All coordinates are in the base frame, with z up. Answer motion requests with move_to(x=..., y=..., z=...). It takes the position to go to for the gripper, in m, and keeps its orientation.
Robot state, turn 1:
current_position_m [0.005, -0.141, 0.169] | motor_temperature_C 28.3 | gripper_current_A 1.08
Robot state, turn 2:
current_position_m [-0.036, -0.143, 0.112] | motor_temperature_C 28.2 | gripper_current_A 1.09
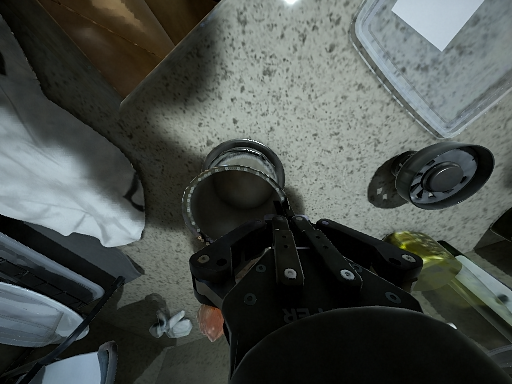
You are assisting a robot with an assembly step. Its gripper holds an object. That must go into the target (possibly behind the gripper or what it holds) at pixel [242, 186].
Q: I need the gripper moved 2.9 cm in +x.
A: move_to(x=-0.007, y=-0.143, z=0.112)
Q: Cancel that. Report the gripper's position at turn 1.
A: [0.005, -0.141, 0.169]
